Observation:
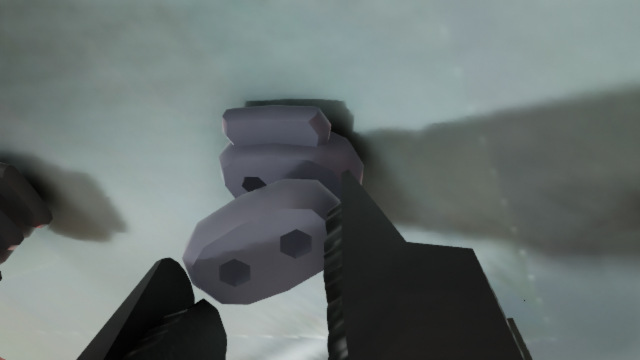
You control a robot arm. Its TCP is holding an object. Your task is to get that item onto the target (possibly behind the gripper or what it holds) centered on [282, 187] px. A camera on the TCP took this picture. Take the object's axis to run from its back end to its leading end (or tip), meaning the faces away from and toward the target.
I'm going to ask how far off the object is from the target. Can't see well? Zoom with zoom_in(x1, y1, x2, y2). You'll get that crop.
zoom_in(120, 30, 440, 350)
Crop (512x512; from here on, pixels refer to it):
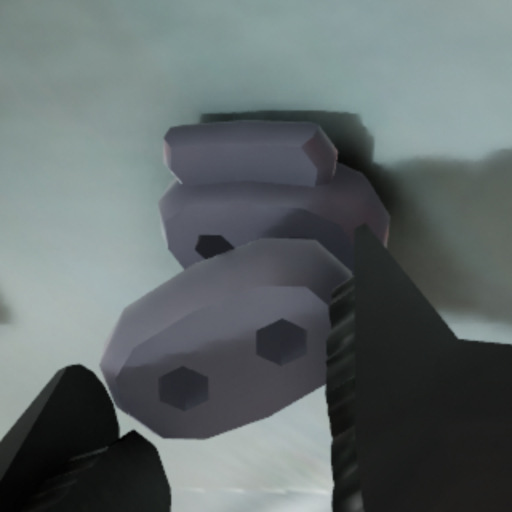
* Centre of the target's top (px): (259, 251)
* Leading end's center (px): (233, 315)
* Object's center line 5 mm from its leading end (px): (232, 349)
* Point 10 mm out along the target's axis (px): (221, 332)
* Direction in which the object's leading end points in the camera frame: [-0.06, -0.50, 0.87]
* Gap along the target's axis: 8 mm
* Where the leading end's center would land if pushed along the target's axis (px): (264, 247)
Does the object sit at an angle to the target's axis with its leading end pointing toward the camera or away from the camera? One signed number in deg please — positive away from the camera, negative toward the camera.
+22
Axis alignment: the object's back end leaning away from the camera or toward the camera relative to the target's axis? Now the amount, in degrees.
Toward, 22 degrees
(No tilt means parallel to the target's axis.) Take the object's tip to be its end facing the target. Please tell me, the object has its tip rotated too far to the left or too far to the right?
Too far to the left.
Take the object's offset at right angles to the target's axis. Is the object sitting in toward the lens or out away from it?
in
